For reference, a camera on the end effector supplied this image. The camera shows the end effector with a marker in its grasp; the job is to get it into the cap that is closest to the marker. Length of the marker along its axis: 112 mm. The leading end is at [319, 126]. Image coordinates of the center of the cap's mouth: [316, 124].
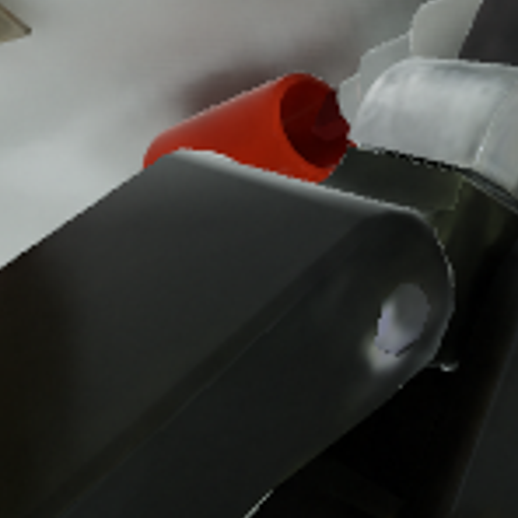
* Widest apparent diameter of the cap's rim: 93 px
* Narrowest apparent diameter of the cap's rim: 62 px
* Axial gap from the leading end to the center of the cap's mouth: 0.4 mm
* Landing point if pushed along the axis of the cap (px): [317, 127]
